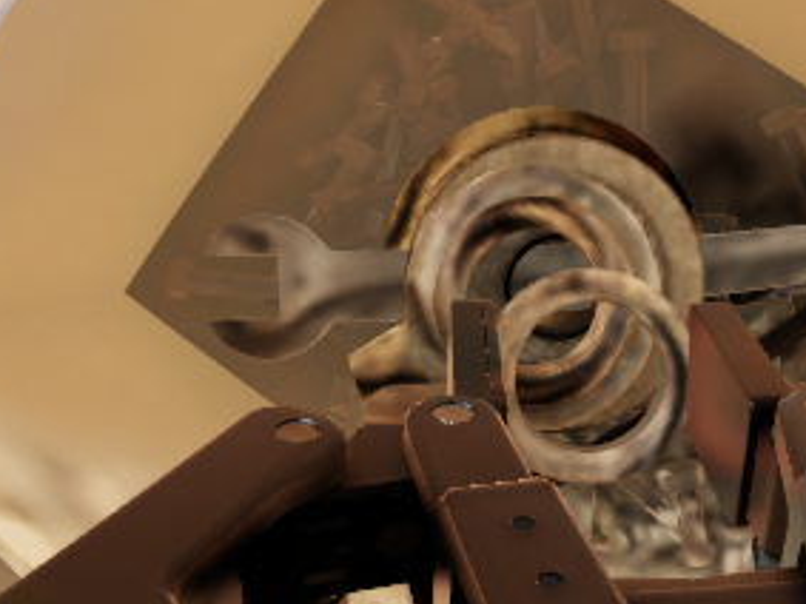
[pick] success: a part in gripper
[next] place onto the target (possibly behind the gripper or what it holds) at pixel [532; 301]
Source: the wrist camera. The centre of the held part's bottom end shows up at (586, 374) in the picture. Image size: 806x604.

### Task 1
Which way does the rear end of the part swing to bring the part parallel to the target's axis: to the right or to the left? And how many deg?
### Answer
Left, 4 degrees
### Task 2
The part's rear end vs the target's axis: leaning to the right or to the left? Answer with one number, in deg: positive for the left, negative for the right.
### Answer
-4
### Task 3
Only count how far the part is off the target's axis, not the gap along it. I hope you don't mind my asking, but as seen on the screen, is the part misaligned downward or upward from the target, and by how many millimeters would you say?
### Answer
Downward, 12.2 mm
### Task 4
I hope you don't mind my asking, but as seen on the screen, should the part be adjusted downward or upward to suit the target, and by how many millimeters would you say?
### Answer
Upward, 12.2 mm
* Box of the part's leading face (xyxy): [479, 268, 690, 477]
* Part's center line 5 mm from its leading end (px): (591, 377)
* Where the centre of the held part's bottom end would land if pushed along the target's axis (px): (584, 371)
